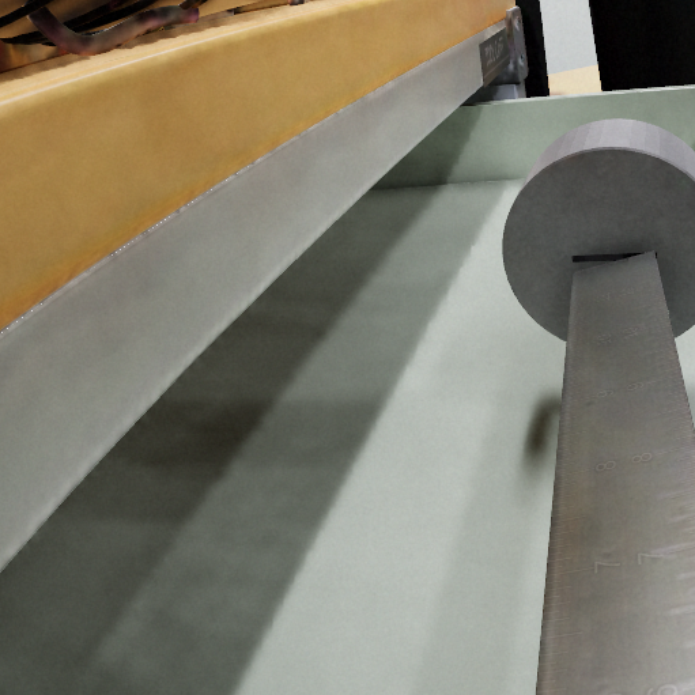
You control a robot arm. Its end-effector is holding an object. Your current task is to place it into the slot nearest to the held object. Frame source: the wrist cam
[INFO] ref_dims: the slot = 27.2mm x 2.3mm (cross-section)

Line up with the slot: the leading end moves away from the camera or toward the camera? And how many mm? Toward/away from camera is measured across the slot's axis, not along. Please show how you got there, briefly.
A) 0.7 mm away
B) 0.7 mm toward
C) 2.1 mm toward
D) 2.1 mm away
Leading end at [613, 263], slot at [614, 257]
Gap along the axis ≈ 8.7 mm
Pushed straight in, it lands at [615, 251]
Its miss has a component of 6.0 px toward the camera
Scale that way ≈ 2.86 px/mm
Offset = 6.0 / 2.86 = 2.1 mm
Answer: D
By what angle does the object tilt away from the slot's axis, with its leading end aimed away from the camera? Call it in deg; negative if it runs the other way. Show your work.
Leading end at [613, 263]
50 mm back along its center line: [618, 335]
If it were straight, that would be at [603, 349]
The difference has a component of 15.4 px toward the camera
At about 3.49 px/mm, that's 15.4 / 3.49 = 4.4 mm
Its rear end leans asin(4.4 / 50) = 5° that way, so its leading end points away from the camera
Answer: 5
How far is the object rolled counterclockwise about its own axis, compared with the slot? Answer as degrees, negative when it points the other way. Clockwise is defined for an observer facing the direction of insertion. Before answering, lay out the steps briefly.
Across its leading end, its midline runs from [572, 273] to [654, 252]
Matched to the slot, that would run from [571, 266] to [656, 259]
So it's rolled about 11° counterclockwise
Answer: 11
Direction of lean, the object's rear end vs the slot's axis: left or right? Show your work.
Leading end at [613, 263]
50 mm back along its center line: [618, 335]
If it were straight, that would be at [603, 349]
The difference has a component of 13.3 px right
At about 4.13 px/mm, that's 13.3 / 4.13 = 3.2 mm
Its rear end leans asin(3.2 / 50) = 4° that way, so its leading end points left
Answer: Right
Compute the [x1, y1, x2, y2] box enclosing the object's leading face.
[572, 250, 655, 275]
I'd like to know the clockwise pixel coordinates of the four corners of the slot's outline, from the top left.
[571, 255], [656, 252], [657, 258], [572, 262]
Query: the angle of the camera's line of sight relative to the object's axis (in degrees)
21°
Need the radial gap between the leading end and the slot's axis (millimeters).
2.1 mm
